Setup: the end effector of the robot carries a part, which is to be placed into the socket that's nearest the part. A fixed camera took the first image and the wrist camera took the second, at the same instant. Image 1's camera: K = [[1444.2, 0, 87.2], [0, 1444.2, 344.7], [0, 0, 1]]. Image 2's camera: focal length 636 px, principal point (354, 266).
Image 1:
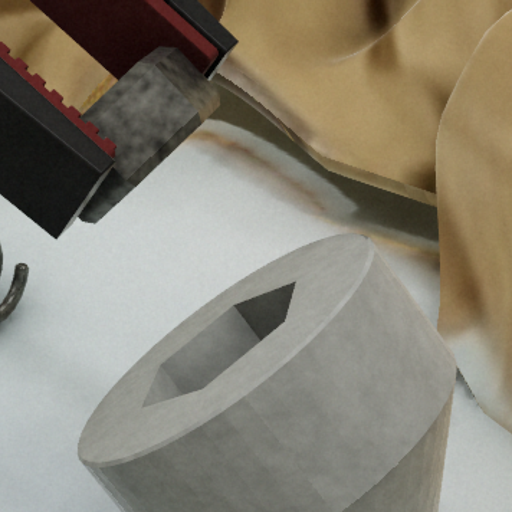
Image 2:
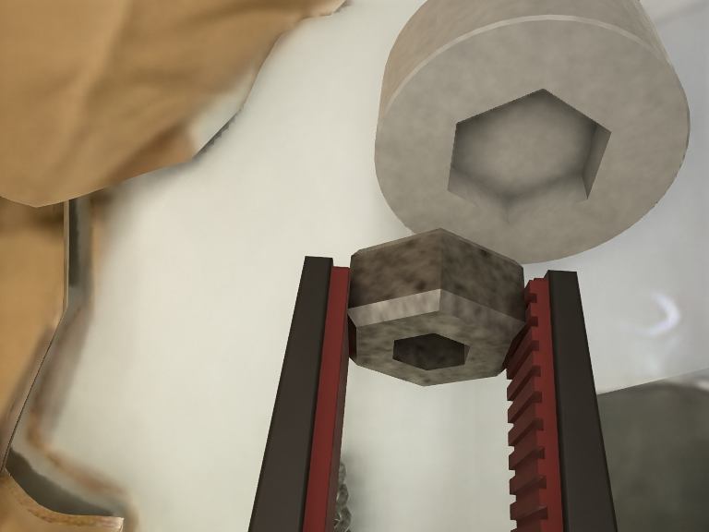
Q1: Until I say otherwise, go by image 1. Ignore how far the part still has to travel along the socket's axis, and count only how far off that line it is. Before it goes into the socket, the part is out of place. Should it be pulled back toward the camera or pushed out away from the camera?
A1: Pulled back
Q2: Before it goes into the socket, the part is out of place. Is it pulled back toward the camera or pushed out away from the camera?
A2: Pushed out
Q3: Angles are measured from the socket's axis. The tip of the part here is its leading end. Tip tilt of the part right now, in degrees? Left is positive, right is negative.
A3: -6°
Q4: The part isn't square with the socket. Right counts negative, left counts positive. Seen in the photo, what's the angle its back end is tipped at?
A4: 6°
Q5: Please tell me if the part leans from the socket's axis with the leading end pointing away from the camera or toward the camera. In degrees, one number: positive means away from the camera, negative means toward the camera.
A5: -7
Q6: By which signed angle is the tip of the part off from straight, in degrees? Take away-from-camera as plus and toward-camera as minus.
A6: -7°
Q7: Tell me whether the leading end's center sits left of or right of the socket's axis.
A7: Right
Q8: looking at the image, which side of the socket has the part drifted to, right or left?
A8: right
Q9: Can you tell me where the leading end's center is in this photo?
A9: (158, 164)
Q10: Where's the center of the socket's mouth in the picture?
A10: (218, 344)
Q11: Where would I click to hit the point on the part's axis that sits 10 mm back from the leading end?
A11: (120, 124)
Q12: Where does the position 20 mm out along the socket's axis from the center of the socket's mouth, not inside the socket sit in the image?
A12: (151, 256)
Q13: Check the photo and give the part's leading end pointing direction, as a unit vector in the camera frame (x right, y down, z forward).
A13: [0.69, 0.72, 0.07]
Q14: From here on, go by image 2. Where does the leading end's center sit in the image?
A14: (432, 278)
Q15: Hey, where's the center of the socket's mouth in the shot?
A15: (524, 162)
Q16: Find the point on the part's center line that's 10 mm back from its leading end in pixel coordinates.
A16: (430, 325)
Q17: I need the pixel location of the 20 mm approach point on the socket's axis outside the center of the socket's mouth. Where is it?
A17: (533, 227)
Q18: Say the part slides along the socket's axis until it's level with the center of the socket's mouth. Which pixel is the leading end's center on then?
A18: (433, 178)
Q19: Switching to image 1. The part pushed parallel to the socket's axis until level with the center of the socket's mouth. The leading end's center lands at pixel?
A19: (253, 290)
